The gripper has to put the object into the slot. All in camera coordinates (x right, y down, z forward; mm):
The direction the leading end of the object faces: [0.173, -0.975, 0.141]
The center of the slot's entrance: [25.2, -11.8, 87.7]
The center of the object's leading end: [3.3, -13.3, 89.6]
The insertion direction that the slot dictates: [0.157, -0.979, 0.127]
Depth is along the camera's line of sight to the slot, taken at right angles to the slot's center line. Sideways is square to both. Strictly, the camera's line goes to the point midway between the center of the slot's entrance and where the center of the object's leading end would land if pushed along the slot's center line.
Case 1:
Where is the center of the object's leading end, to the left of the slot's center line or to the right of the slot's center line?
left

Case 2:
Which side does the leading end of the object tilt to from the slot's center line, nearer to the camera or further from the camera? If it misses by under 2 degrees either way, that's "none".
none

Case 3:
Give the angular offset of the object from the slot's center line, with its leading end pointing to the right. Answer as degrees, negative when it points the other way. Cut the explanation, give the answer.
1
